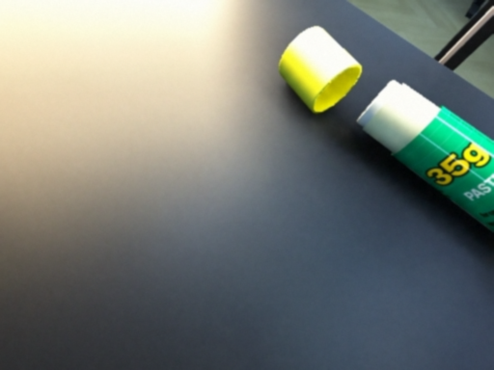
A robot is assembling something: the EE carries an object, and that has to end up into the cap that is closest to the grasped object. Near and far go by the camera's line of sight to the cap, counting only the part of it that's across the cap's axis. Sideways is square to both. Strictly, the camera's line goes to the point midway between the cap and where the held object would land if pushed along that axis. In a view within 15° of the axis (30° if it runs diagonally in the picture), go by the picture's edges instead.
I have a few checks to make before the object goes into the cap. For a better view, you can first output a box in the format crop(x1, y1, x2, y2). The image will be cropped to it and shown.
crop(234, 20, 494, 280)
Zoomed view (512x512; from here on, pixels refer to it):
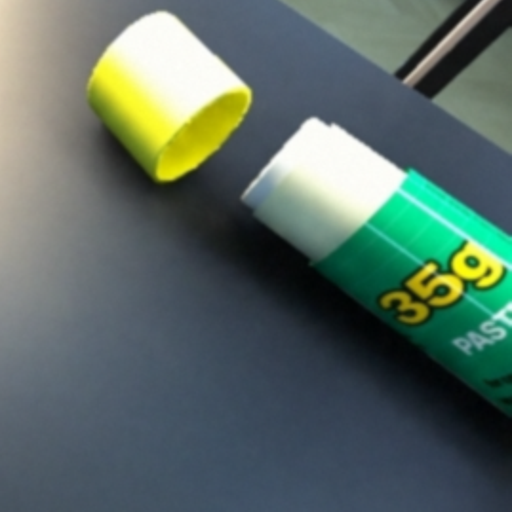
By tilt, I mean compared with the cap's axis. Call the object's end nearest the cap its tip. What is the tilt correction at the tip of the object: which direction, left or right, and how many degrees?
Right, 8.5°
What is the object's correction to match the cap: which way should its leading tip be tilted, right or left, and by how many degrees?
Right, 8.5 degrees
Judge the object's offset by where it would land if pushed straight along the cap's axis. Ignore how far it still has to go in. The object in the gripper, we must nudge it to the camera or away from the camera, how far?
To the camera, 10.3 mm.
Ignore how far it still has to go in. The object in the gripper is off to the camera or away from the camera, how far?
Away from the camera, 10.3 mm.
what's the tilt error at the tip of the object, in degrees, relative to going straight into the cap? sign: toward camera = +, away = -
+11.4°
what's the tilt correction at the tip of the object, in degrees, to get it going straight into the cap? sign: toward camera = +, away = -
-11.4°
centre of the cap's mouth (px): [201, 139]
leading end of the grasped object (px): [274, 159]
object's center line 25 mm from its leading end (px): [357, 219]
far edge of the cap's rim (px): [214, 150]
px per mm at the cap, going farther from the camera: 1.3
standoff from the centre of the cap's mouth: 14.4 mm
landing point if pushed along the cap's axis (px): [237, 122]
